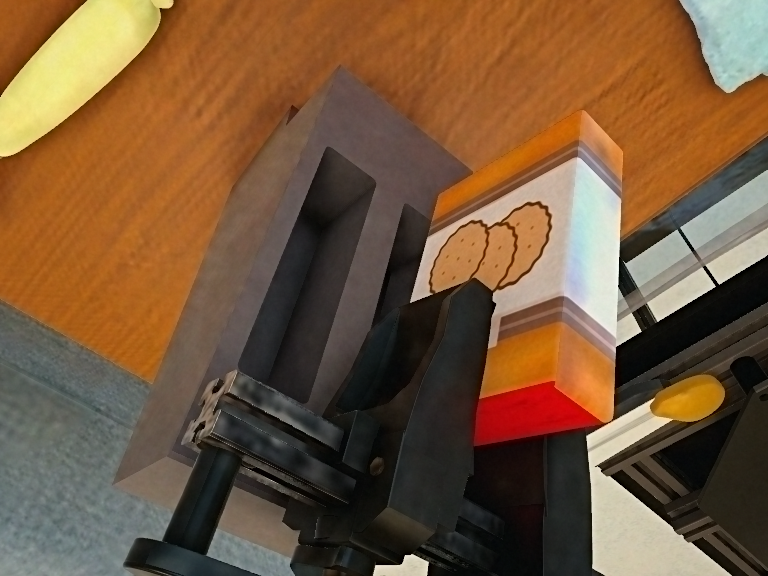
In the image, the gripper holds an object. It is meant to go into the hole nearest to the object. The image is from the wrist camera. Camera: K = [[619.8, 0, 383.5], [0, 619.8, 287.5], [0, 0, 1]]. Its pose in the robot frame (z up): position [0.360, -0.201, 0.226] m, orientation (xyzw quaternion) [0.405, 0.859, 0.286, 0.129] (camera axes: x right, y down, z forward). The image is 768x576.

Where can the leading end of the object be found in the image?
[433, 311]

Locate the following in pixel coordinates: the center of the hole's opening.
[404, 315]

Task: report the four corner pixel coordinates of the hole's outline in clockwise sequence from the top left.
[404, 201], [449, 234], [405, 457], [344, 426]

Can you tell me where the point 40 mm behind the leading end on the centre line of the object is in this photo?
[564, 257]

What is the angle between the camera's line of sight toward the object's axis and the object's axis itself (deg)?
48°

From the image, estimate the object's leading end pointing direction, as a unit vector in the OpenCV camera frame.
[-0.63, 0.31, 0.71]

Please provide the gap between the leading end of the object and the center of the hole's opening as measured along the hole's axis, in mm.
8 mm

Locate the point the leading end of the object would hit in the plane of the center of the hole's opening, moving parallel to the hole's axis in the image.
[413, 322]

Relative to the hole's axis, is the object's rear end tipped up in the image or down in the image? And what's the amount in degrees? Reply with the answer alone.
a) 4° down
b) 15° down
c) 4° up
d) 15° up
a

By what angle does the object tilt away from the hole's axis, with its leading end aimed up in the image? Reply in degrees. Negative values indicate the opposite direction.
+4

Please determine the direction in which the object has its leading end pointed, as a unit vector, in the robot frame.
[0.92, -0.05, -0.39]

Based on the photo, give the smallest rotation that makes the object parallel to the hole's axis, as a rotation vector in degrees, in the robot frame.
[1, -3, 3]

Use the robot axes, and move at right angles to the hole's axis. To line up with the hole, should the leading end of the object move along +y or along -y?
-y

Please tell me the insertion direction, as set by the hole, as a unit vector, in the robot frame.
[0.94, 0.00, -0.34]

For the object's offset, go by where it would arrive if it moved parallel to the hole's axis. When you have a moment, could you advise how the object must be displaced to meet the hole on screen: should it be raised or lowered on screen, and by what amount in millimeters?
Raised, 3 mm

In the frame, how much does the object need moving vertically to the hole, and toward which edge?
3 mm, toward the top edge

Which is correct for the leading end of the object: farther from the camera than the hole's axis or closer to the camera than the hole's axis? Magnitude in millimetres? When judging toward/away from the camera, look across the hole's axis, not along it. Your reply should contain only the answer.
farther, 2 mm

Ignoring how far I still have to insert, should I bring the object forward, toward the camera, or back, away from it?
I should bring it forward.
